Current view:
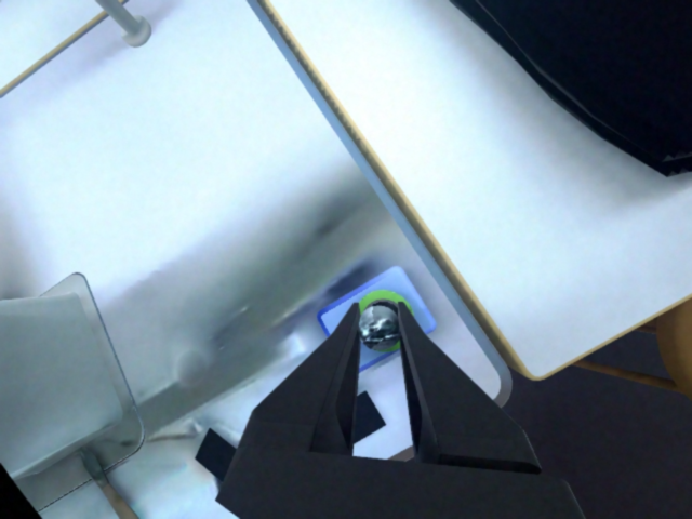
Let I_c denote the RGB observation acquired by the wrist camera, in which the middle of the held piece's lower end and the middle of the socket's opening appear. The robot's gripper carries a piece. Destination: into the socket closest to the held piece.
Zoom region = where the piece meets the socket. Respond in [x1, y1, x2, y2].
[330, 270, 440, 380]
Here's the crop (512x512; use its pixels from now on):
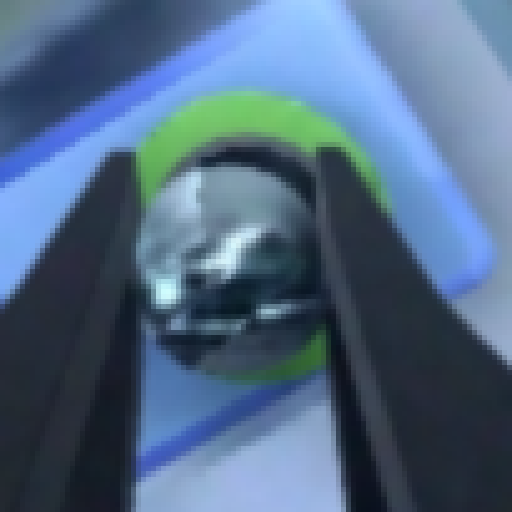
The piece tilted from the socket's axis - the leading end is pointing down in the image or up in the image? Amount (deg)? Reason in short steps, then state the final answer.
Leading end at (229, 247)
10 mm back along its center line: (228, 293)
If it were straight, that would be at (230, 263)
The difference has a component of 31.0 px down in the image
At about 9.03 px/mm, that's 31.0 / 9.03 = 3.4 mm
Its rear end leans asin(3.4 / 10) = 20° that way, so its leading end points up in the image
=> Up, 20°
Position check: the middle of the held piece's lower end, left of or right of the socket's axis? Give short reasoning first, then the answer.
Leading end at (229, 247), socket at (250, 237)
Gap along the axis ≈ 10.6 mm
Pushed straight in, it lands at (228, 233)
Its miss has a component of 22.4 px left
Scale that way ≈ 7.56 px/mm
Offset = 22.4 / 7.56 = 3.0 mm
=> Left
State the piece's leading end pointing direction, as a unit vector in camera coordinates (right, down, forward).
[0.14, -0.25, 0.96]
